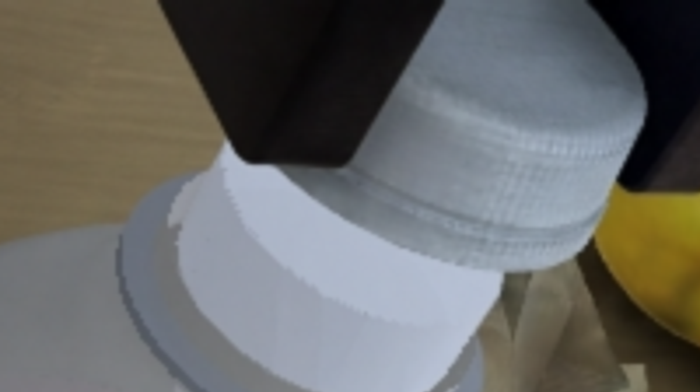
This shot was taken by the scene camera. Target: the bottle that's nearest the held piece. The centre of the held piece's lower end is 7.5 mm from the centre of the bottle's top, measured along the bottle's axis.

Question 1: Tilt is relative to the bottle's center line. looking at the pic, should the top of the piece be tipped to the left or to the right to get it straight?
right
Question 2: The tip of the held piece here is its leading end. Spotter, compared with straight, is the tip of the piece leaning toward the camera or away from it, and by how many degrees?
Toward the camera, 5°
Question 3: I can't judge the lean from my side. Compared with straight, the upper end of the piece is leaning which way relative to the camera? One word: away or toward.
away
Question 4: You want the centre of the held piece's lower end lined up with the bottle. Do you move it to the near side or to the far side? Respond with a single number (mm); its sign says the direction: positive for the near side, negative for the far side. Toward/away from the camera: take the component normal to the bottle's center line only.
0
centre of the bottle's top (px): (369, 212)
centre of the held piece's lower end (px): (415, 143)
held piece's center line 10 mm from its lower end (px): (469, 30)
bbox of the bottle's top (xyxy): [222, 102, 505, 326]
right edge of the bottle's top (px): (501, 293)
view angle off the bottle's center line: 53°
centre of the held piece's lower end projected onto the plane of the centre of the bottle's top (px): (373, 213)
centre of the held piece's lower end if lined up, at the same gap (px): (412, 142)
